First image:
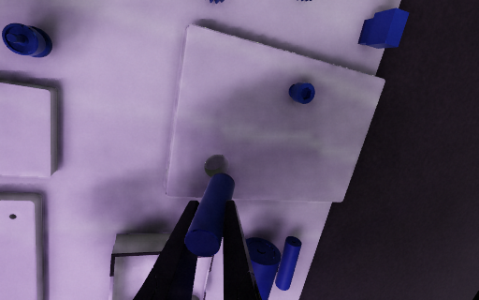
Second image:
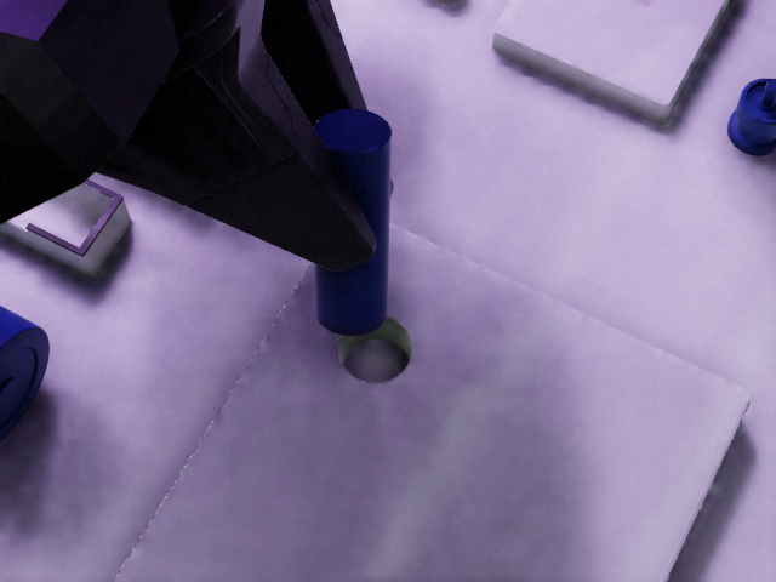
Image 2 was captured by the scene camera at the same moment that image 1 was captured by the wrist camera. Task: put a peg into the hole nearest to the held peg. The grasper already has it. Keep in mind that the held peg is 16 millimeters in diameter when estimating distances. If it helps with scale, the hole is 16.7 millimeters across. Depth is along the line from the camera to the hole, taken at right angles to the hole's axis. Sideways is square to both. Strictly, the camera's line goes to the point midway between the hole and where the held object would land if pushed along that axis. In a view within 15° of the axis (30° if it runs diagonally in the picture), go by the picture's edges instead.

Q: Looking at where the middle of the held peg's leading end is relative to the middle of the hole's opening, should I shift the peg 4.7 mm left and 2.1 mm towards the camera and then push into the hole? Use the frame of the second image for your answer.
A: Not yet. That move goes the wrong way. Tilt the peg's rear end 3° left and 24° towards the camera, pivoting on its leading end. Move the peg 4.7 mm right and 2.1 mm towards the camera. Then slide it straight in.
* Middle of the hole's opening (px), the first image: [216, 166]
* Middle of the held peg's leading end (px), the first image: [222, 183]
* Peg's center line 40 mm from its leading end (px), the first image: [206, 229]
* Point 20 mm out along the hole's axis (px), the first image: [224, 178]
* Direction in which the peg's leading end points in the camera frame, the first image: [0.12, -0.41, 0.91]
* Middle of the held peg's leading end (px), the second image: [351, 313]
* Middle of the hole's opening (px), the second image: [375, 348]
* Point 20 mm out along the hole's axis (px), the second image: [373, 313]
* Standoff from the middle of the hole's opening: 16.1 mm
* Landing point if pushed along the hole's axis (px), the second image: [354, 342]
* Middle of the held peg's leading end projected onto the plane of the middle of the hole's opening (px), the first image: [216, 173]
